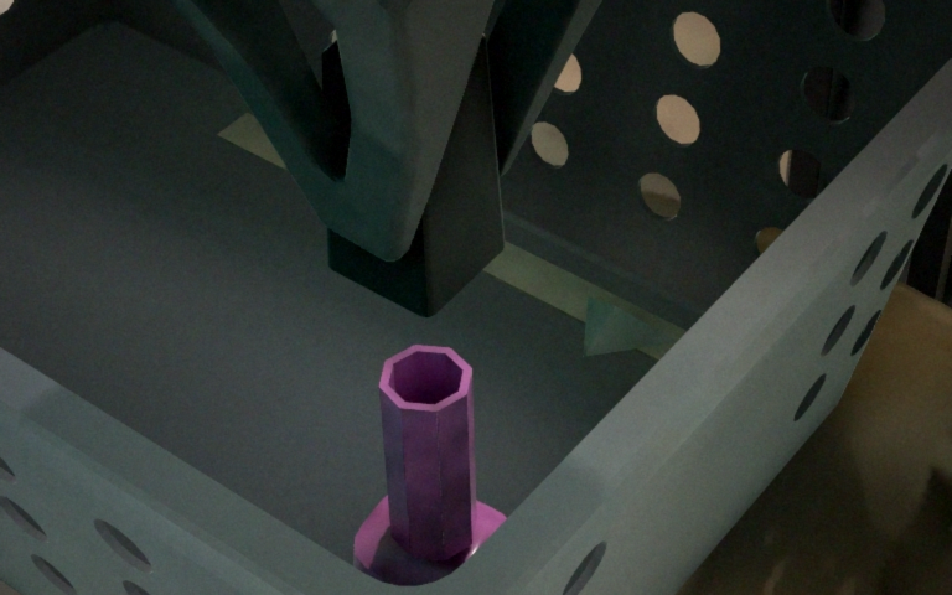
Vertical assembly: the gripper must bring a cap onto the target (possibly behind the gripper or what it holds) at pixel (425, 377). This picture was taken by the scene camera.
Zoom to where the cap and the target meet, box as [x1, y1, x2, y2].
[260, 90, 620, 450]
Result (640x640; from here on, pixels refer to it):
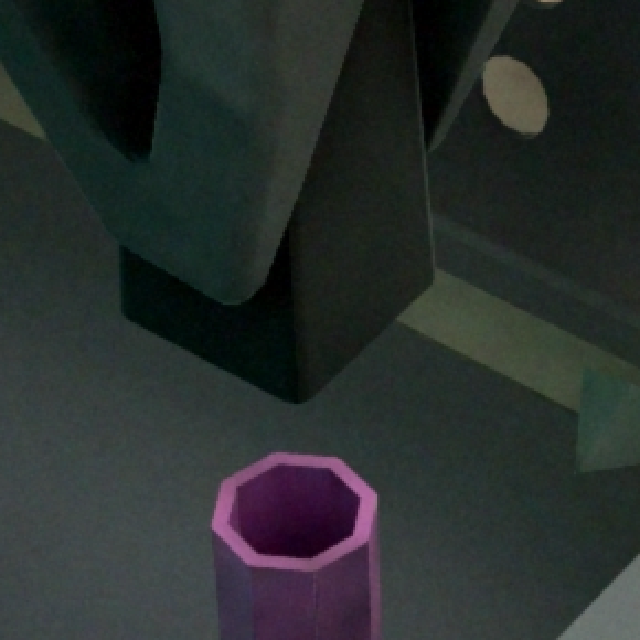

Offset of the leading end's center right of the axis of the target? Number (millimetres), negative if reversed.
0

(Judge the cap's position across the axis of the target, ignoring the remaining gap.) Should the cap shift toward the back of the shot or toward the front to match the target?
Toward the back

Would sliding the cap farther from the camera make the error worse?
No

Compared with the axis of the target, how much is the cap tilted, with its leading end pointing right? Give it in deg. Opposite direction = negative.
0
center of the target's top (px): (294, 510)
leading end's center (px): (278, 293)
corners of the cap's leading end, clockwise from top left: (113, 312), (259, 184), (443, 273), (300, 409)
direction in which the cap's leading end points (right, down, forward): [0.02, 0.71, 0.70]
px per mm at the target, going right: 11.2
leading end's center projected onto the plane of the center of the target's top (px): (292, 524)
